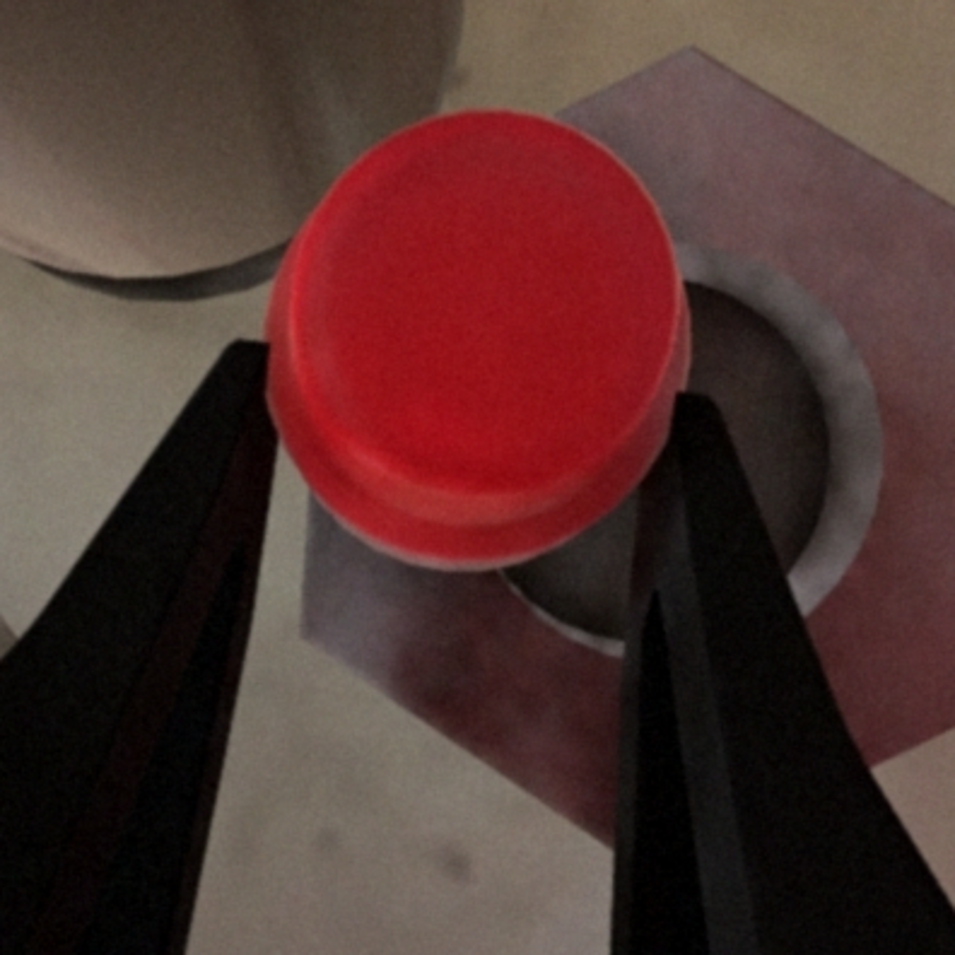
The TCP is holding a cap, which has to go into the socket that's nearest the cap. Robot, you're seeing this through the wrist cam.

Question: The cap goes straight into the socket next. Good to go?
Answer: Not yet. Swing the cap's back end 6° toward the bottom of the picture, pivoting on its leading end. Shift the cap 20 mm right and 6 mm toward the bottom of the picture. Then push it straight in.

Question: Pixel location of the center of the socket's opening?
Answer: [671, 451]

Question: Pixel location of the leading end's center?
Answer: [467, 379]

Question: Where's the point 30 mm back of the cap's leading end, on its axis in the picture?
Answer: [480, 293]

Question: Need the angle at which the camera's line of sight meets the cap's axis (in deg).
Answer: 11°

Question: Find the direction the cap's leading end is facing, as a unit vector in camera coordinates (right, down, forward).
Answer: [0.03, 0.17, 0.99]

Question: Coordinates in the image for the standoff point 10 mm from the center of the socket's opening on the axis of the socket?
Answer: [689, 447]

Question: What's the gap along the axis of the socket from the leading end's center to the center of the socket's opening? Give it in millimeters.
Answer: Hard to tell when looking along the axis: probably 6 to 20 mm. A look from the side would settle it.

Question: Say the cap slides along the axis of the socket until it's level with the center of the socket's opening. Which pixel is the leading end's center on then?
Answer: [467, 388]
